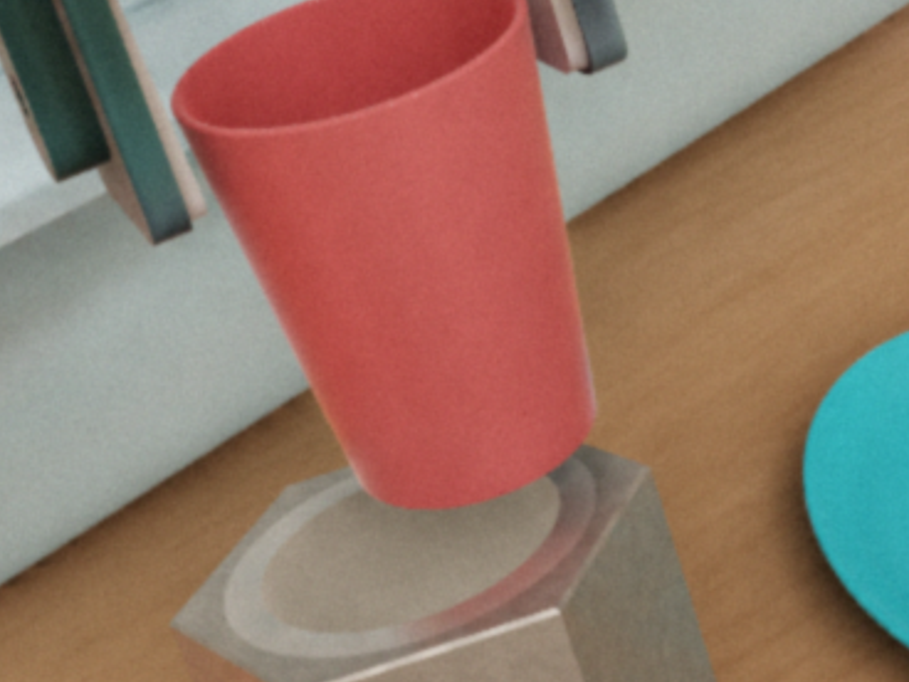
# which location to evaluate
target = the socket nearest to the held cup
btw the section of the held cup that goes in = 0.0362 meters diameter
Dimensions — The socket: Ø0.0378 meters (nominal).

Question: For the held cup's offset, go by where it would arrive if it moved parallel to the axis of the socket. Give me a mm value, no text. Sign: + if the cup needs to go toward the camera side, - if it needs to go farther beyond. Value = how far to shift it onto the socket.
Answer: 7

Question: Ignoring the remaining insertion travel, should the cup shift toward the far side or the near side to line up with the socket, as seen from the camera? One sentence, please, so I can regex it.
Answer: It should shift toward the near side.

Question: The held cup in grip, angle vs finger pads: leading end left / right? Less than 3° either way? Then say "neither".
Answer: neither

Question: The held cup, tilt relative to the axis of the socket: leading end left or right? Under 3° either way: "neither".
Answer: neither

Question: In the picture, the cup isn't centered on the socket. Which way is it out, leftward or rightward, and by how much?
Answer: Rightward, 12 mm

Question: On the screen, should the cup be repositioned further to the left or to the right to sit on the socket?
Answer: It should be repositioned further to the left.

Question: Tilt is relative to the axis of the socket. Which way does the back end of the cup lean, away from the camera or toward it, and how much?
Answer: Toward the camera, 5 degrees.

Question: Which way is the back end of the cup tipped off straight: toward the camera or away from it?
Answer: The back end is tipped toward the camera.

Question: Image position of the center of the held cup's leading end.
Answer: x=476, y=436

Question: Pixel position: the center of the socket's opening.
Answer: x=410, y=541

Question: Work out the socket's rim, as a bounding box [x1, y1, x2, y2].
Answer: [260, 459, 558, 633]

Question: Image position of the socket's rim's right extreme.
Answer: x=556, y=488

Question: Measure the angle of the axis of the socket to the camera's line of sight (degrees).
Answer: 63

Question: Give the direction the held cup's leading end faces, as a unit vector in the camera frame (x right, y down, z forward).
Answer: [0.23, 0.85, 0.47]

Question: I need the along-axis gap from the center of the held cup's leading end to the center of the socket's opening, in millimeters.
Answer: 7

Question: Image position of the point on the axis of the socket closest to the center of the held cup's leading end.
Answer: x=392, y=494

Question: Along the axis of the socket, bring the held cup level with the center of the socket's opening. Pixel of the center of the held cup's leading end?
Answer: x=492, y=483

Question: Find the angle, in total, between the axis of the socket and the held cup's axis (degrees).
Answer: 5
